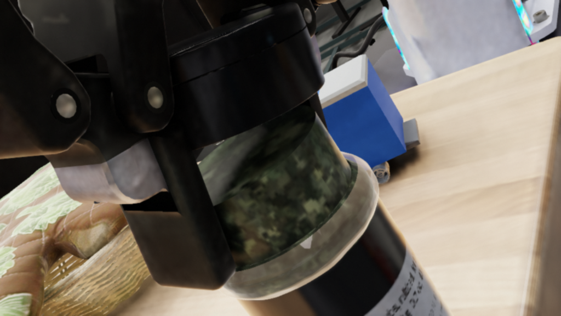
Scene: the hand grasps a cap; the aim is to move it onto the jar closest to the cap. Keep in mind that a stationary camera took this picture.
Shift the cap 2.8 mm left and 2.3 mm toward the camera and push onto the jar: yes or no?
No. Tilt the cap's back end 12.8 degrees left and 2.8 degrees toward the camera, pivoting on its leading end. Then make that move, and slide it straight on.
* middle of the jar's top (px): (243, 155)
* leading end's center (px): (228, 115)
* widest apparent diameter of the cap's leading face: 207 px
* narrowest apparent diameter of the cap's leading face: 37 px
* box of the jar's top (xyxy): [173, 105, 315, 211]
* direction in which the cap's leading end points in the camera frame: [0.35, 0.90, 0.28]
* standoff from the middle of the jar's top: 9.8 mm
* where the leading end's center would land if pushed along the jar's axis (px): (250, 146)
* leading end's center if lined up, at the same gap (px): (220, 123)
